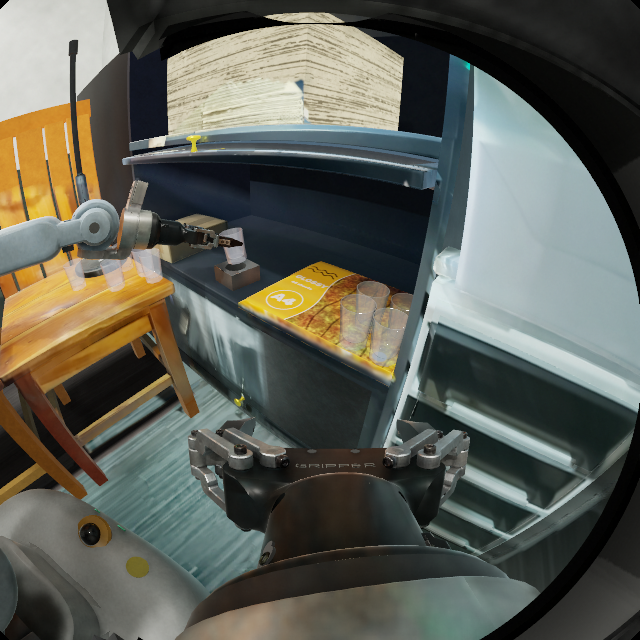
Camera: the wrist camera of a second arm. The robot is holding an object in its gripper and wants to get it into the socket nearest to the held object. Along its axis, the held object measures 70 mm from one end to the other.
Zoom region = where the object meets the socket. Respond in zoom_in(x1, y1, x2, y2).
zoom_in(190, 200, 290, 300)
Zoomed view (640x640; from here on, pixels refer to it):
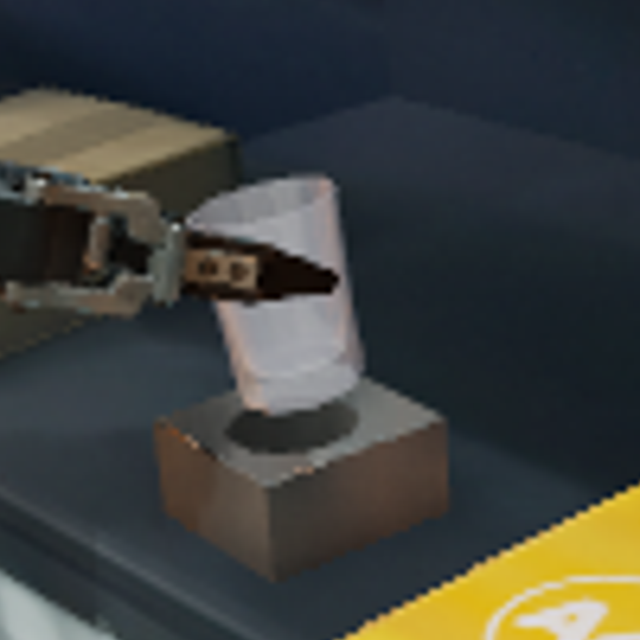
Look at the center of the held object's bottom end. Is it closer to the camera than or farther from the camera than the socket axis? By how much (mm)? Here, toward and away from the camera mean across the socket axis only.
Unclear from this view: probably between 1.0 mm farther and 23.0 mm farther. I'd look again from closer, or from another side.
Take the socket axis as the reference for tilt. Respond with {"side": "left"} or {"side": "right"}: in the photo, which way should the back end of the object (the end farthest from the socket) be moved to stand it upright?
{"side": "right"}
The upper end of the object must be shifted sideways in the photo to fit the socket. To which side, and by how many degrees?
Right, 9°
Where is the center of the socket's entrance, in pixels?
(293, 424)
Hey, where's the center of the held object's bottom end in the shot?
(305, 390)
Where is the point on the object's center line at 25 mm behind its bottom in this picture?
(289, 324)
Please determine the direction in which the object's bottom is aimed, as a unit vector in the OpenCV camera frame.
[0.11, 0.82, 0.56]
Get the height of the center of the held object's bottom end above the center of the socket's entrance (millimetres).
3.1
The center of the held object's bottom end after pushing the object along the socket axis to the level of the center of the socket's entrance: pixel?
(305, 398)
